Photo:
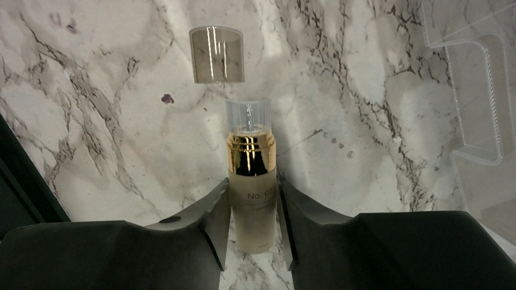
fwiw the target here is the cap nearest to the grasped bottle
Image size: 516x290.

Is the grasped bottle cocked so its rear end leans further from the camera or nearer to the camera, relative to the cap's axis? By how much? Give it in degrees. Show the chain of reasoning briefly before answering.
If it were straight, the grasped bottle would be seen about 93° from end-on
It's seen about 98° from end-on
Its rear end leans 98 - 93 = 5° further from the camera, so its leading end points nearer to the camera
So: 5° further
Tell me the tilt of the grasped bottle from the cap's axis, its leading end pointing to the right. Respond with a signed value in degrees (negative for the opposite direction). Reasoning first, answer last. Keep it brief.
Leading end at (248, 98)
50 mm back along its center line: (252, 169)
If it were straight, that would be at (250, 172)
The difference has a component of 2.0 px to the right
At about 1.41 px/mm, that's 2.0 / 1.41 = 1.4 mm
Its rear end leans asin(1.4 / 50) = 2° that way, so its leading end points to the left
So: -2
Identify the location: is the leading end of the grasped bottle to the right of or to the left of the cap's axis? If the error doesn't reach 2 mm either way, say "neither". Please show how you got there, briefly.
Leading end at (248, 98), cap at (220, 83)
Gap along the axis ≈ 9.5 mm
Pushed straight in, it lands at (248, 82)
Its miss has a component of 27.7 px to the right
Scale that way ≈ 1.59 px/mm
Offset = 27.7 / 1.59 = 17.4 mm
So: Right
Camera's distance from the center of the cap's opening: 13.3 cm
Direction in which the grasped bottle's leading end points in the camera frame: [-0.03, -0.92, -0.38]
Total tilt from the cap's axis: 5°
